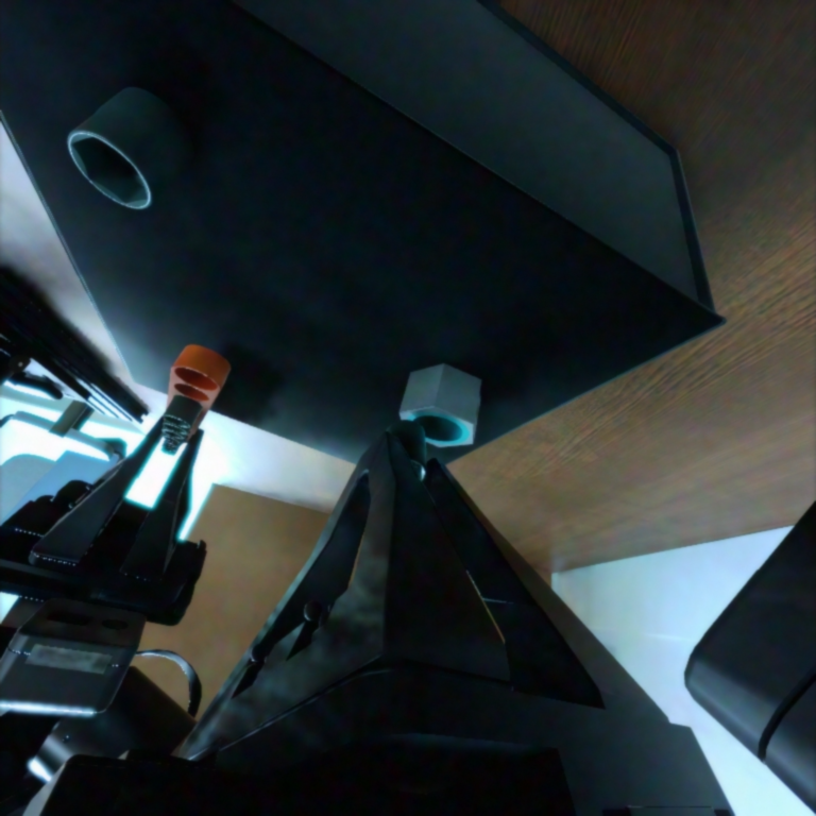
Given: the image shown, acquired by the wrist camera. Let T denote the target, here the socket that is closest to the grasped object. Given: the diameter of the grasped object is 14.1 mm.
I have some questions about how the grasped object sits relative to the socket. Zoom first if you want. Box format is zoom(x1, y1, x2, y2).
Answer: zoom(290, 310, 470, 490)
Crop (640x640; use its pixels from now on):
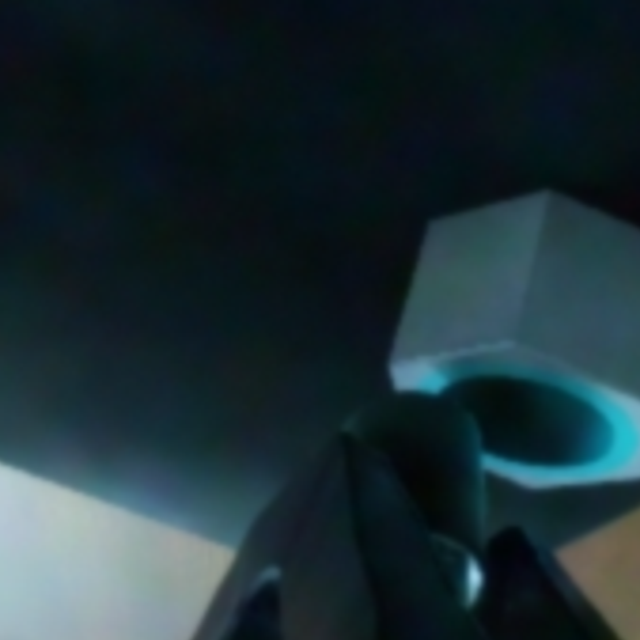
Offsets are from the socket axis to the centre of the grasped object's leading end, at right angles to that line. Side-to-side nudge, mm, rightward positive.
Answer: 10.7 mm
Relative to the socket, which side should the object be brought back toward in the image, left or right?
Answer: Right
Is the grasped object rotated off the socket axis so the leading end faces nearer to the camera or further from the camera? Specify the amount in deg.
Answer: further, 25.6°
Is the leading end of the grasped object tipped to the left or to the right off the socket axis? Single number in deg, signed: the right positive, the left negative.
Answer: -11.6
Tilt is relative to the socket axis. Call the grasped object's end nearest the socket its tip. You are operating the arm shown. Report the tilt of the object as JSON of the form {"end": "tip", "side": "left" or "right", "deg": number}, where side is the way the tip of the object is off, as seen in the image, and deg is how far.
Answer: {"end": "tip", "side": "left", "deg": 11.6}
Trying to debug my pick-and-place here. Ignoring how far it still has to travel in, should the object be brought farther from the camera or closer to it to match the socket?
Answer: Farther
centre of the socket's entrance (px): (523, 424)
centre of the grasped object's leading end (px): (409, 442)
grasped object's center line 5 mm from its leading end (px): (410, 476)
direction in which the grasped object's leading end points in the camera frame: [-0.02, -0.59, 0.81]
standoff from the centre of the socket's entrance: 6.6 mm
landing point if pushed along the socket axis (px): (425, 385)
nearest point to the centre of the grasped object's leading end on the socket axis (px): (510, 480)
